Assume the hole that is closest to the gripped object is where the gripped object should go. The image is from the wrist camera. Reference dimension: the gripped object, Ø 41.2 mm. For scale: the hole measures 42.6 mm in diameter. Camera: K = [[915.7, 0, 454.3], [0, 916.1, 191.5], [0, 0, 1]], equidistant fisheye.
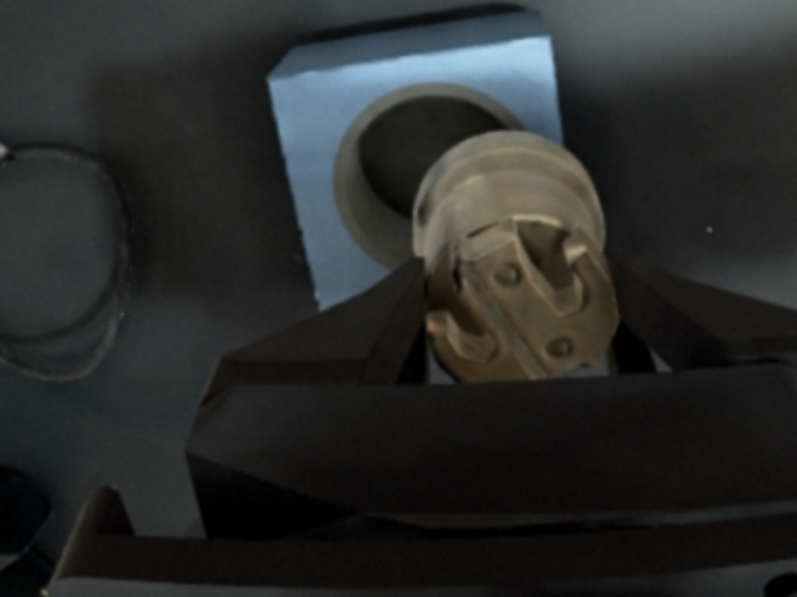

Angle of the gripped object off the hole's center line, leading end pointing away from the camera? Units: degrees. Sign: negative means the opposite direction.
-2.6
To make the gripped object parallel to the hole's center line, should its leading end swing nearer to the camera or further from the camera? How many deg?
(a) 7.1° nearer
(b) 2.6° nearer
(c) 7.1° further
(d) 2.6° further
d
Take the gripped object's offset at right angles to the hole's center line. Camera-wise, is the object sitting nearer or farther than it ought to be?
farther
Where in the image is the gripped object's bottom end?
(506, 217)
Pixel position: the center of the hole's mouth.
(437, 185)
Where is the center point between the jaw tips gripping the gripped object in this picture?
(513, 281)
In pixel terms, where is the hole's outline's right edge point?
(530, 185)
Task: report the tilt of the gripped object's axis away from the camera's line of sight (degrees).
25.6
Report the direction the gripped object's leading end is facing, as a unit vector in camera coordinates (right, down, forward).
[0.00, -0.40, 0.91]
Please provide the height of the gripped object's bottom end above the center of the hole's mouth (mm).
10
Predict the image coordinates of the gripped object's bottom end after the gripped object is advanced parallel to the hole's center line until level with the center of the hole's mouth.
(504, 200)
